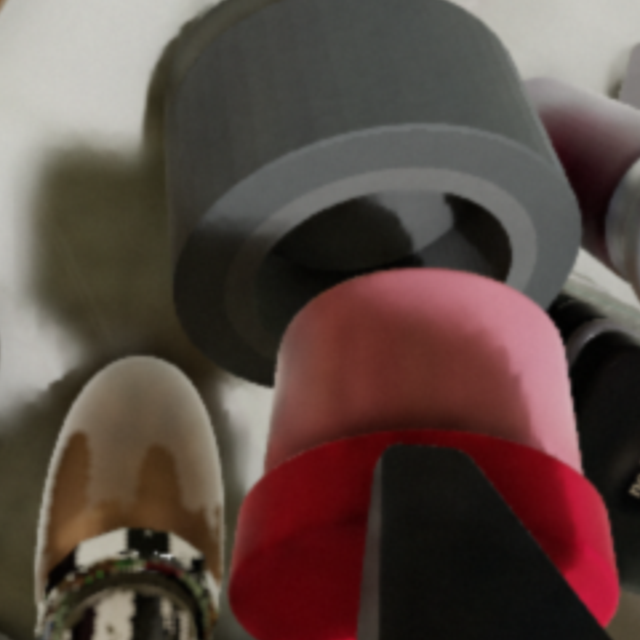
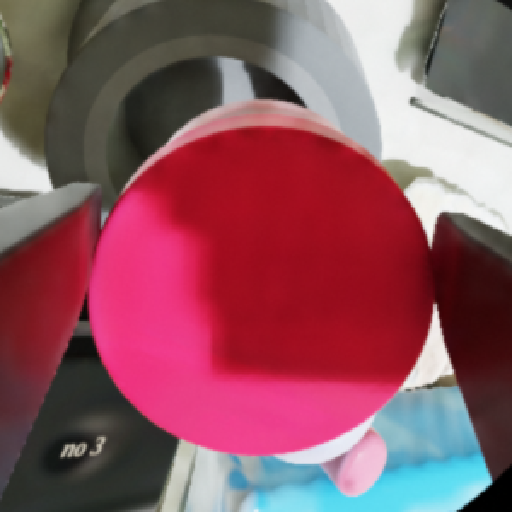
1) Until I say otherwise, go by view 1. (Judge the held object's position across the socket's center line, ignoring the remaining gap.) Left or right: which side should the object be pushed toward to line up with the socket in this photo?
left
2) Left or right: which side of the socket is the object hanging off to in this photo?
right
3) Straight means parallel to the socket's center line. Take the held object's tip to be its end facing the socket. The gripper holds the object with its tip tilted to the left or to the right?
The tip is tilted to the right.
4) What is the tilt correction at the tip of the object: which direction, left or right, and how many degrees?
Left, 11.5°
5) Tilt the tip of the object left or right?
Left
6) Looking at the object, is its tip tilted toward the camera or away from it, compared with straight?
away
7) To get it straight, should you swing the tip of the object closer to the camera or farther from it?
closer
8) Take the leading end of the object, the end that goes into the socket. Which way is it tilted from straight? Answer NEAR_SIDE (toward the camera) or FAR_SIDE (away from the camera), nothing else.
FAR_SIDE
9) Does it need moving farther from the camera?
Yes.
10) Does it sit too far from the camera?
No.
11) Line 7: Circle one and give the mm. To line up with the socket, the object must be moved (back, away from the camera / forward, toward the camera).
Back, away from the camera, 11 mm
